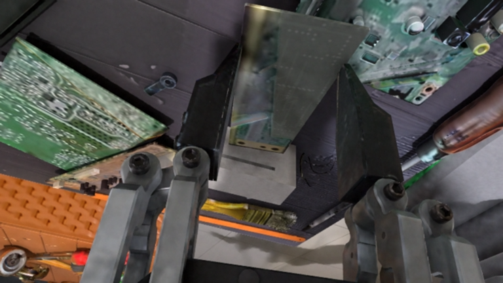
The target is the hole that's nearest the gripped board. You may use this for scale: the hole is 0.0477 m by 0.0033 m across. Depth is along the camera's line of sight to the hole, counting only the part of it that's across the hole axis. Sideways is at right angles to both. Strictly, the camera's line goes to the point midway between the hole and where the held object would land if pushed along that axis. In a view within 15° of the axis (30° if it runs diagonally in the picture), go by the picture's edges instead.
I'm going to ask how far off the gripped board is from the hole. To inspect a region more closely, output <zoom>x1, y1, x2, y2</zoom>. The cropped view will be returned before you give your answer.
<zoom>160, 0, 430, 270</zoom>
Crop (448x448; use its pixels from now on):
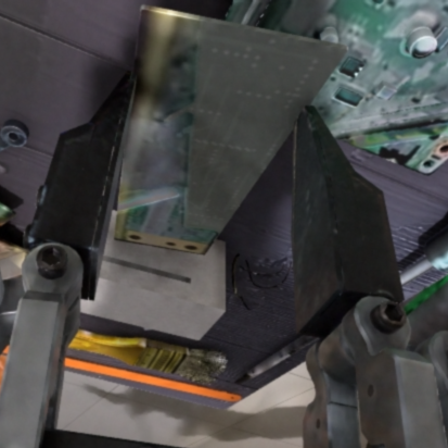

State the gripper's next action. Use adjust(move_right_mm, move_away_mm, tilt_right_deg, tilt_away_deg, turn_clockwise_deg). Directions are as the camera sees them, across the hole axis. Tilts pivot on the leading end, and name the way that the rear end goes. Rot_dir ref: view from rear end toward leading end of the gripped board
adjust(0.3, -4.9, 3, 21, 1)

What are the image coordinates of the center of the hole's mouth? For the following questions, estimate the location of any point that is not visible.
[147, 269]

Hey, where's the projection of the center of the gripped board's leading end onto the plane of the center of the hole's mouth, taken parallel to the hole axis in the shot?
[150, 262]
